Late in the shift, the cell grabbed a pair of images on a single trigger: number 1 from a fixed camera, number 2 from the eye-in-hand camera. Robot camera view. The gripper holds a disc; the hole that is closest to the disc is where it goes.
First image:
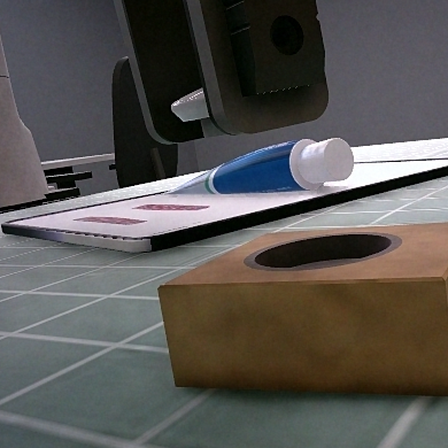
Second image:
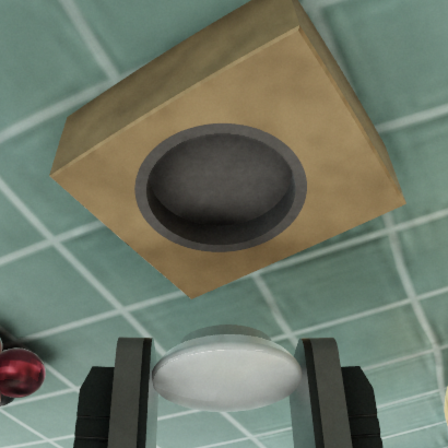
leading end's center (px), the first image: (249, 128)
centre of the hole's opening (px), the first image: (323, 249)
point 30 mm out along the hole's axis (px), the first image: (306, 121)
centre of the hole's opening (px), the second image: (221, 194)
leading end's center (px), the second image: (225, 348)
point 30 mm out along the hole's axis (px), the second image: (225, 305)
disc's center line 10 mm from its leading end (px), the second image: (227, 393)
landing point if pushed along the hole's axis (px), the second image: (221, 240)
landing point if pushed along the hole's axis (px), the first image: (269, 264)
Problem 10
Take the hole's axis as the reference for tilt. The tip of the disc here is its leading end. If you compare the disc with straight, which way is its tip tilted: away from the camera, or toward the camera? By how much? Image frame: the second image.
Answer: Toward the camera, 4 degrees
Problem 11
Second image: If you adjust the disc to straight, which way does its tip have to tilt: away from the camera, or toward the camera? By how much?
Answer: Away from the camera, 4 degrees
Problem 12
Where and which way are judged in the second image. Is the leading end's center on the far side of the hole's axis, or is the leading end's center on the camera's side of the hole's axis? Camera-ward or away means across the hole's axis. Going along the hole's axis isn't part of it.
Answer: far side
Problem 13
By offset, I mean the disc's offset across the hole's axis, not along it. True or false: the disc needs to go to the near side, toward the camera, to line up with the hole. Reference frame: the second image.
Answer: True
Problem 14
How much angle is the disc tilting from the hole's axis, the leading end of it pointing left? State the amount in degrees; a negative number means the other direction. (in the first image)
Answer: -4
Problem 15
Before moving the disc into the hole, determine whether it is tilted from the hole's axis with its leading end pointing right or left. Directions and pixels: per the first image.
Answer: right
